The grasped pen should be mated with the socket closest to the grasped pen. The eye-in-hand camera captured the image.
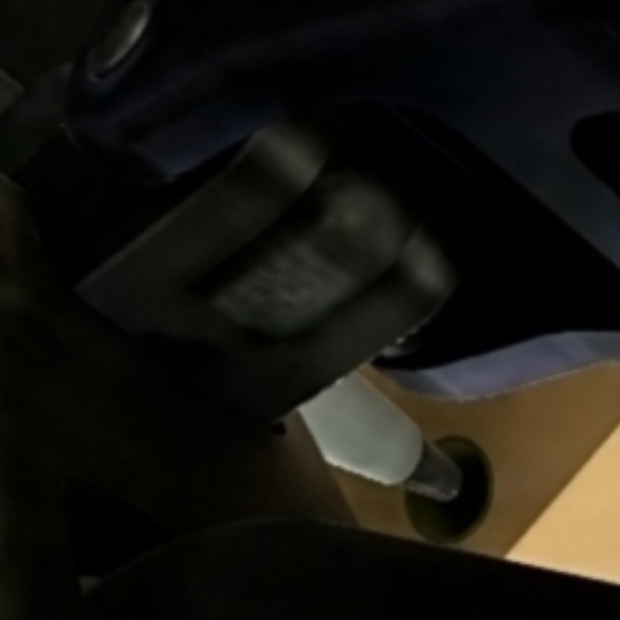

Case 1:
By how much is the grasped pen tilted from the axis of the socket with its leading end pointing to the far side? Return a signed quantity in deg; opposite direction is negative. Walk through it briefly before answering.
If it were straight, the grasped pen would be seen about 38° from end-on
It's seen about 44° from end-on
Its rear end leans 44 - 38 = 6° to the far side, so its leading end points to the near side
Answer: -6
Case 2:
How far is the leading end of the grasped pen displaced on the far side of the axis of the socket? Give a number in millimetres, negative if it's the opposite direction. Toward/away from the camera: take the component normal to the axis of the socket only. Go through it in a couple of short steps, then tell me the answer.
Leading end at [448, 483], socket at [448, 489]
Gap along the axis ≈ 2.5 mm
Pushed straight in, it lands at [462, 490]
Its miss has a component of 13.3 px to the near side
Scale that way ≈ 7.84 px/mm
Offset = 13.3 / 7.84 = 1.7 mm
Answer: -1.7
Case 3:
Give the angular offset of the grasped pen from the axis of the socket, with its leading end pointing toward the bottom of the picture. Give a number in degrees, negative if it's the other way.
2
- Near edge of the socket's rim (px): [483, 508]
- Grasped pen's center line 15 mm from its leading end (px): [355, 425]
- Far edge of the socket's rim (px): [415, 470]
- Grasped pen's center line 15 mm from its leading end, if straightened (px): [362, 435]
